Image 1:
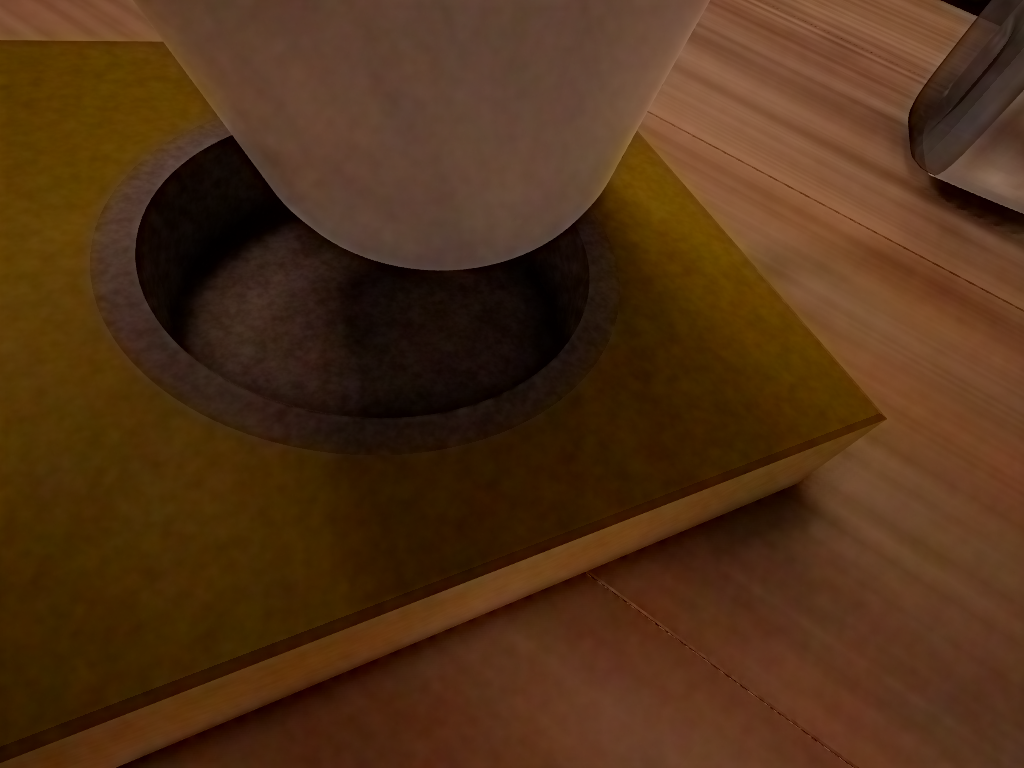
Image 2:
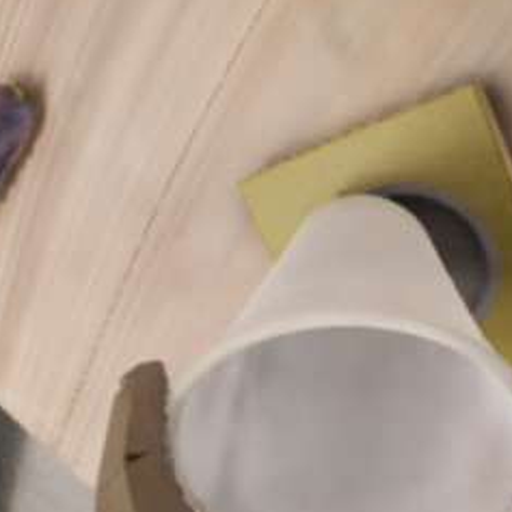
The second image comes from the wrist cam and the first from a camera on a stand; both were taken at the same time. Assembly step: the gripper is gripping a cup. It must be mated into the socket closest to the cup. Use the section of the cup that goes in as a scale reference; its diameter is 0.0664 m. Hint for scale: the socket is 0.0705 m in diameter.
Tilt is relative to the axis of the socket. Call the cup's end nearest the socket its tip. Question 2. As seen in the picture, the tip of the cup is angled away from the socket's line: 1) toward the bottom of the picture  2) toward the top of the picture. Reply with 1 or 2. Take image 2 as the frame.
2
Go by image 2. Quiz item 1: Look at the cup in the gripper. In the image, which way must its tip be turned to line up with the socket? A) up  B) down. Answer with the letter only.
B
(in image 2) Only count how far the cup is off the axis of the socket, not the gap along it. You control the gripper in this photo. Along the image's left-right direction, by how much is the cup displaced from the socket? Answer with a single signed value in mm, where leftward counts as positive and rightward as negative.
+20.0 mm
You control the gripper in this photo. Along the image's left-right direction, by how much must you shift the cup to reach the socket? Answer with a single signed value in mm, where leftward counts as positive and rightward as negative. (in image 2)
-20.0 mm
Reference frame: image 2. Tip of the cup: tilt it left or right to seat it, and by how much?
Right by 15°
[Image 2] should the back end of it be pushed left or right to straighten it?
left
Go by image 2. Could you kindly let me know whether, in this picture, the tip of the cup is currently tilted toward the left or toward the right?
The tip is tilted toward the left.
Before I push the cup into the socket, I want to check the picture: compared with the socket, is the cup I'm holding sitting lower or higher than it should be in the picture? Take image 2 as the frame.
higher
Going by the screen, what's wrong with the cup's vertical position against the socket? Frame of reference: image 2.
It's high
